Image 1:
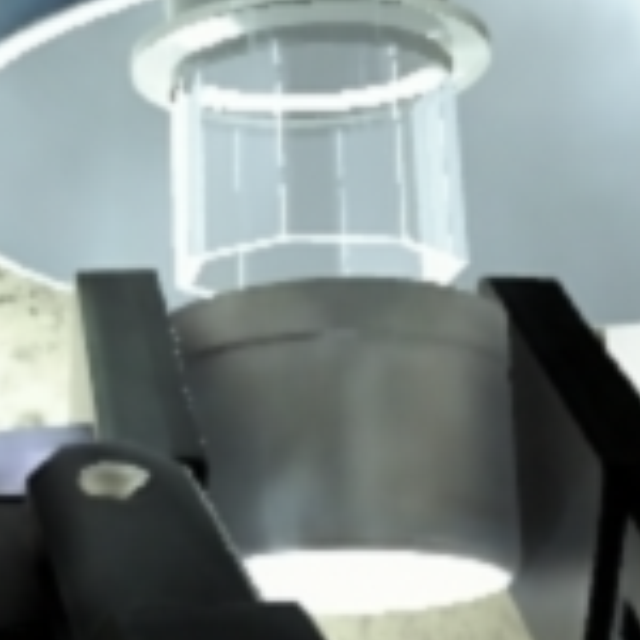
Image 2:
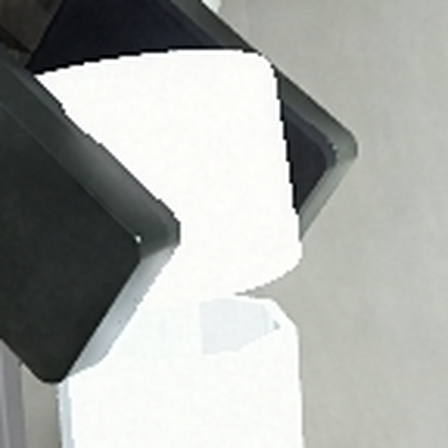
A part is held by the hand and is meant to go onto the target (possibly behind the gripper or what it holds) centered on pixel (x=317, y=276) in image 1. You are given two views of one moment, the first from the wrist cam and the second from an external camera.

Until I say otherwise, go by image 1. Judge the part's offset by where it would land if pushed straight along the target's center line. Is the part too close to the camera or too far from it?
Too close
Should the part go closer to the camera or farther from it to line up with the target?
Farther
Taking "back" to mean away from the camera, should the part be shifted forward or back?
back
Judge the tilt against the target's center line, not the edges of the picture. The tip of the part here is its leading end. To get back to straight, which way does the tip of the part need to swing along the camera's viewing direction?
Toward the camera
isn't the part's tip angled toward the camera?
no
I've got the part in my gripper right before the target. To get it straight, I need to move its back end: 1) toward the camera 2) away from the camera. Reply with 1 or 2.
2
